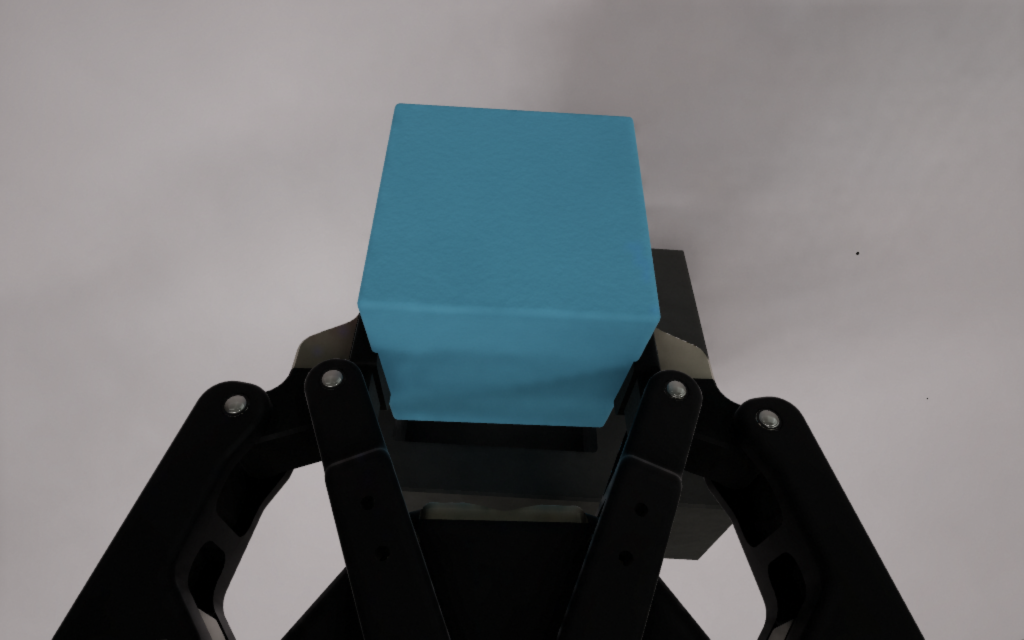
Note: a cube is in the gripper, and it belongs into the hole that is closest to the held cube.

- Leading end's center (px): (502, 332)
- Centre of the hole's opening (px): (500, 362)
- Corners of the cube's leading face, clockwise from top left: (415, 251), (592, 259), (604, 429), (392, 421)
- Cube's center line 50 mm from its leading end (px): (510, 226)
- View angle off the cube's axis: 30°
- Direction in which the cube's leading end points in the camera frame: [-0.06, 0.52, 0.85]
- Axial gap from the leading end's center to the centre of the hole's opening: 20.4 mm
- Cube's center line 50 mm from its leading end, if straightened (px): (511, 204)
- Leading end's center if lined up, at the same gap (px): (502, 324)
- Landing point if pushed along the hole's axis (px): (499, 370)
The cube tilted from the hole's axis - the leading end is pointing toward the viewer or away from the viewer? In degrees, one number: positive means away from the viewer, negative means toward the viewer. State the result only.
9
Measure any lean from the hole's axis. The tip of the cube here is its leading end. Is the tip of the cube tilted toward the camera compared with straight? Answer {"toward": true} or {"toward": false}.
{"toward": false}
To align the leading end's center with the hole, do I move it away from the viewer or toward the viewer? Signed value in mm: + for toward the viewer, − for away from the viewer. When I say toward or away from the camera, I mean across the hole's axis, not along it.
-3.6
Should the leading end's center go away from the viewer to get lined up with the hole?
Yes
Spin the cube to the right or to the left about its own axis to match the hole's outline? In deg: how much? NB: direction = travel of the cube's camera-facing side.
Left, 1°
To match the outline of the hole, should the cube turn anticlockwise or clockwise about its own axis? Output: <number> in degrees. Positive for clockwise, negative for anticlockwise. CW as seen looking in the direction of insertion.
1
